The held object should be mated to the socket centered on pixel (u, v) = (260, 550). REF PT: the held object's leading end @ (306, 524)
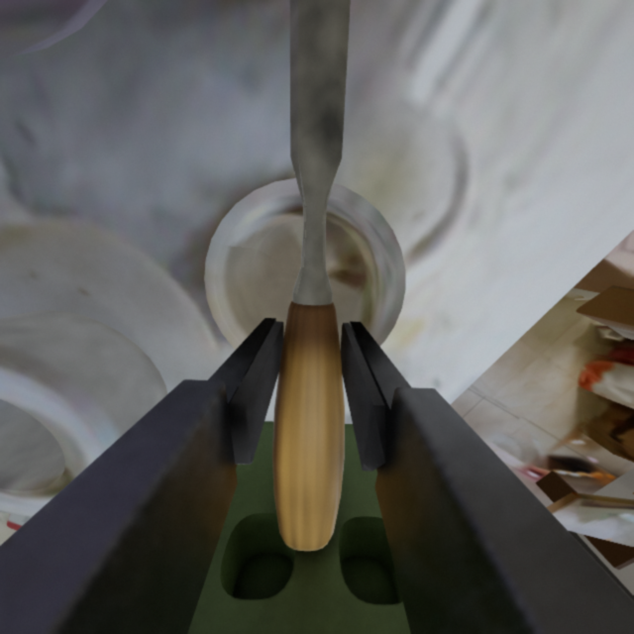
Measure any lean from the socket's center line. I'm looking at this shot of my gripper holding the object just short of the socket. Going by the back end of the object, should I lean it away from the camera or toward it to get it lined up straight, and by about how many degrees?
Toward the camera, 4°
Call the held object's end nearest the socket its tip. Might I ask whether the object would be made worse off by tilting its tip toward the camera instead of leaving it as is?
Yes
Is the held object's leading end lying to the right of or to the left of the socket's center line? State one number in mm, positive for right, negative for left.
21
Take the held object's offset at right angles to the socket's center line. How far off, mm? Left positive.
-21 mm
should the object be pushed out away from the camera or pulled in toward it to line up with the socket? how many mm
pulled in toward the camera, 1 mm
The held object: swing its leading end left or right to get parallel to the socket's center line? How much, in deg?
1° right
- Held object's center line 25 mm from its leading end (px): (307, 483)
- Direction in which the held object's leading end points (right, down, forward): [-0.03, 0.97, 0.25]
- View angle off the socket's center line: 23°
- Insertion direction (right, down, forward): [-0.03, 0.95, 0.32]
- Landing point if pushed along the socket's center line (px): (306, 535)
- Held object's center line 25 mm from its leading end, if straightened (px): (307, 488)
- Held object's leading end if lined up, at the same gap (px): (259, 539)
